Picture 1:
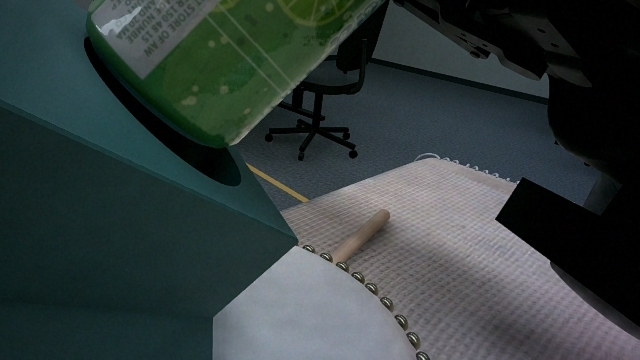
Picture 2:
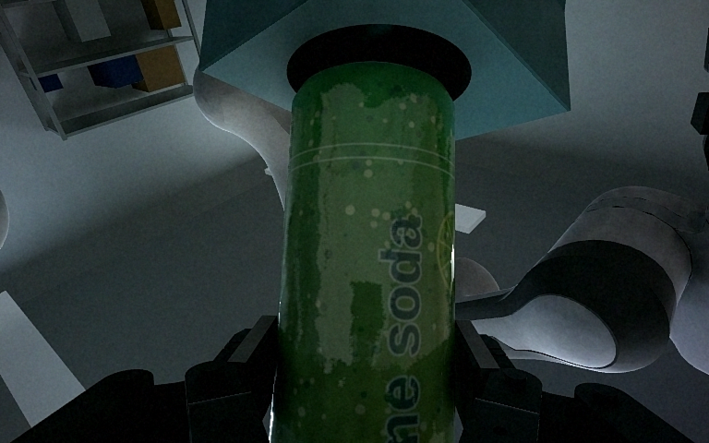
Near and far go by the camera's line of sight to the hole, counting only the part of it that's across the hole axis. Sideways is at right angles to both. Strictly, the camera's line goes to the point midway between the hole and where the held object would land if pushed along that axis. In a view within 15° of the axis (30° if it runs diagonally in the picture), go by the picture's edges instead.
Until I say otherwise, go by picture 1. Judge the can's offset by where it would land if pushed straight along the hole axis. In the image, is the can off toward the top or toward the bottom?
Top
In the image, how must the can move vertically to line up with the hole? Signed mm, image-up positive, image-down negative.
-7 mm
